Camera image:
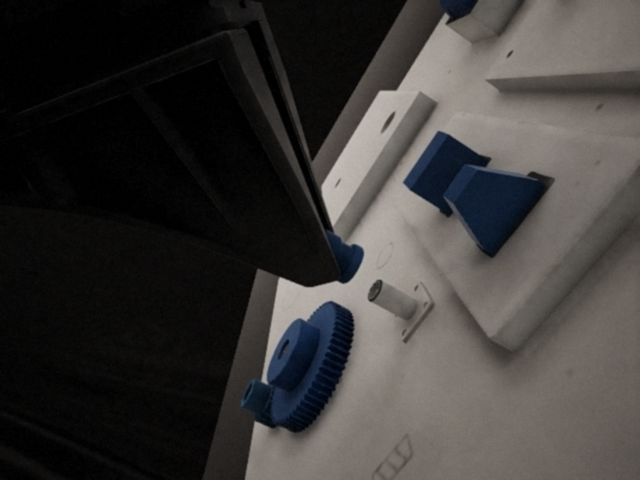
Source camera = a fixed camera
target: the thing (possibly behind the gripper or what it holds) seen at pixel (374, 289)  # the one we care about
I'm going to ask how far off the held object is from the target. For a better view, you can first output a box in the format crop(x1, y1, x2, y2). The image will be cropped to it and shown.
crop(300, 210, 400, 310)
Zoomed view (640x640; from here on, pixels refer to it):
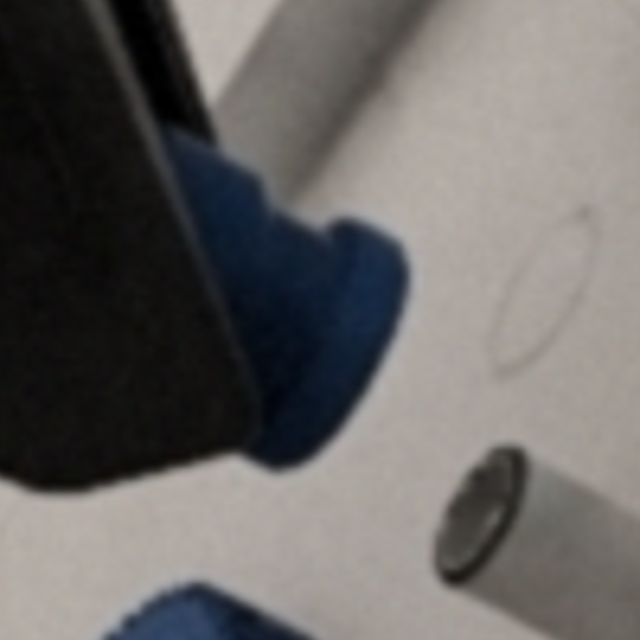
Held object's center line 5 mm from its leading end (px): (261, 315)
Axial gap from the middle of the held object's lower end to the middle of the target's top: 10 mm
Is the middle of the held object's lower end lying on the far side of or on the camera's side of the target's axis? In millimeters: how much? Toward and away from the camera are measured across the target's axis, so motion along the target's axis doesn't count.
Far side, 2 mm
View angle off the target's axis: 69°
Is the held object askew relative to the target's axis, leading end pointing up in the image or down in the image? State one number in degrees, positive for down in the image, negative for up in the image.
-1
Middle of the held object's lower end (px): (340, 357)
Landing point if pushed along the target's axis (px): (494, 443)
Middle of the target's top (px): (474, 511)
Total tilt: 1°
